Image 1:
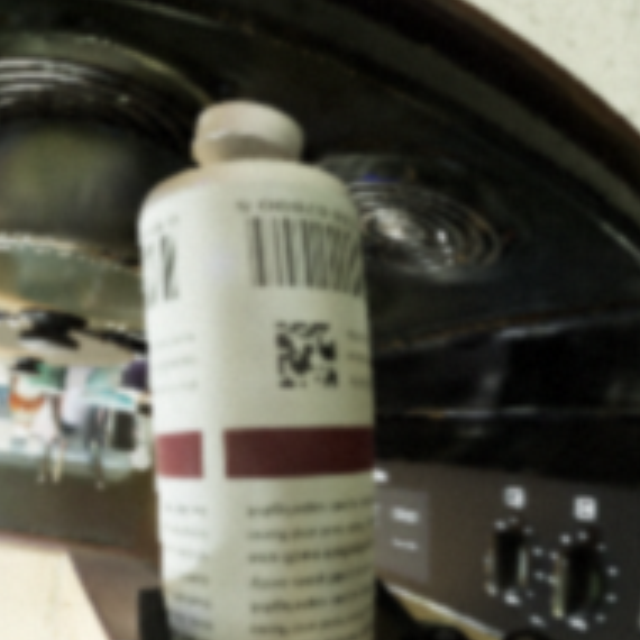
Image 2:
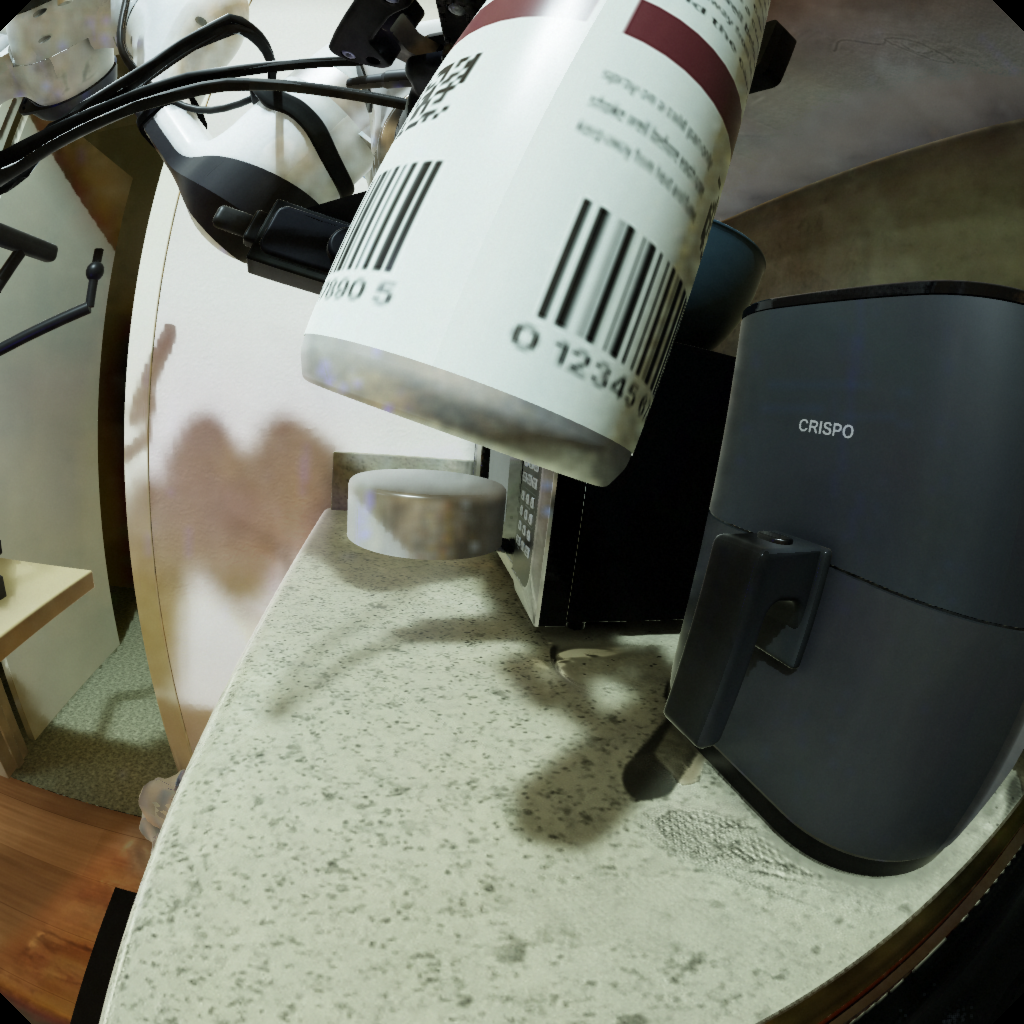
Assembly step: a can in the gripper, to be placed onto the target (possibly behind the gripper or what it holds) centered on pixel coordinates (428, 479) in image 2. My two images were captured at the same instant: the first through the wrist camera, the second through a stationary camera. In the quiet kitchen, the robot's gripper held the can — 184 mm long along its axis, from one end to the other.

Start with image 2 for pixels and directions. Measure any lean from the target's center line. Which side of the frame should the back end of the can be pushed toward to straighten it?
Left
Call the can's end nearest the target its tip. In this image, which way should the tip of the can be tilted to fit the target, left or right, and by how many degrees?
Right, 15 degrees
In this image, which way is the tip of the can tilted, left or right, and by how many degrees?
Left, 15 degrees
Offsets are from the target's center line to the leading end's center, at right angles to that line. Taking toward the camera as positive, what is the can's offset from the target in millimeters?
3.5 mm
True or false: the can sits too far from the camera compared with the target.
False
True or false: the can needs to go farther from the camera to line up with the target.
True
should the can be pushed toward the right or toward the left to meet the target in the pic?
toward the left
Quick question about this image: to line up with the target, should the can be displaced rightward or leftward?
It should be displaced leftward.
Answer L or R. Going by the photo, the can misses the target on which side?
R
